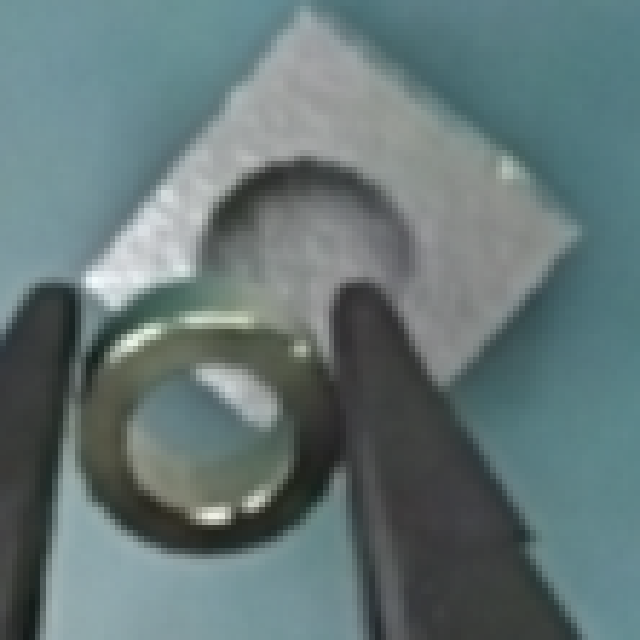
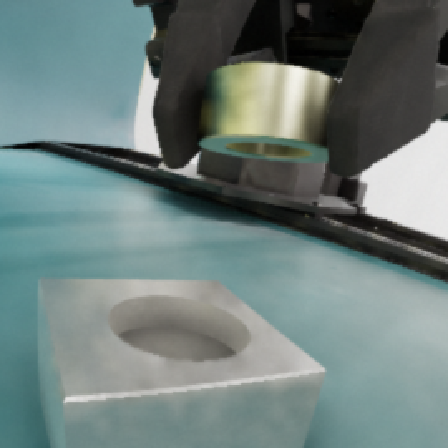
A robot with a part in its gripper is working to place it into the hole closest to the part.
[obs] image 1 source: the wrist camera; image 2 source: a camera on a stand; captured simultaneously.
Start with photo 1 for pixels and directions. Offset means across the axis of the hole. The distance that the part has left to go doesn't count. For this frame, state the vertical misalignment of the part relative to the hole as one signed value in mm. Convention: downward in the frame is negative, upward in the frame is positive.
-5.3 mm

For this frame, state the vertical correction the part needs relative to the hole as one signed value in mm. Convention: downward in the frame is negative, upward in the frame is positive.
+5.3 mm

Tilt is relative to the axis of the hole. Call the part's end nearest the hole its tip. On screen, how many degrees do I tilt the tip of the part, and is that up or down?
6°, down

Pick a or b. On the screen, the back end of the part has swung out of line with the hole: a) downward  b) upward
a

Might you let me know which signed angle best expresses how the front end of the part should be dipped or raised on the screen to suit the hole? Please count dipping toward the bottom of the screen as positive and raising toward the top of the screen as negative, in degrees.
+6°

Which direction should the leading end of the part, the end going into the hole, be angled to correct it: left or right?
right

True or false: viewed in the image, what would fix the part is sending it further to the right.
True

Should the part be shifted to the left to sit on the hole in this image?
No

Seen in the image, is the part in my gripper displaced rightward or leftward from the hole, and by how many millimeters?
Leftward, 8.2 mm
